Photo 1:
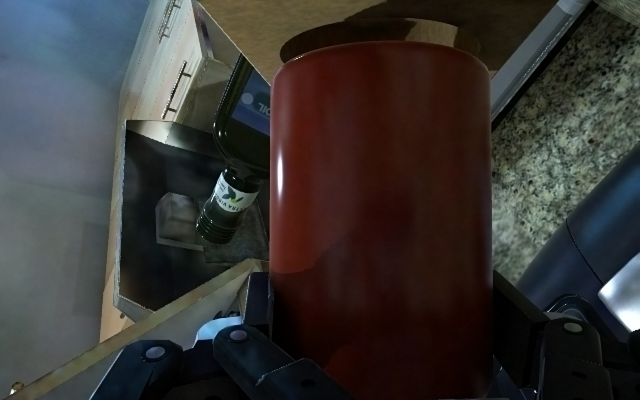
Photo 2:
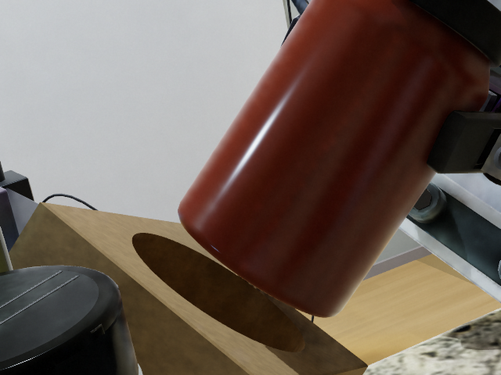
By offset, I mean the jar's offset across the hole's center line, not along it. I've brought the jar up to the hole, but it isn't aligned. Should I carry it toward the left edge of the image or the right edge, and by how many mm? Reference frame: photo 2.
The left edge, 5.7 mm
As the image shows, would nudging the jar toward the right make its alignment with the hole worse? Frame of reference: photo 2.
Yes
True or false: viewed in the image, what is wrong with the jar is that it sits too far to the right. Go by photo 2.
True
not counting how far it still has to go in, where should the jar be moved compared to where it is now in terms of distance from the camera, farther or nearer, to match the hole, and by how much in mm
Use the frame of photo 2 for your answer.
nearer, 15.4 mm
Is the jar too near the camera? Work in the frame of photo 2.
No
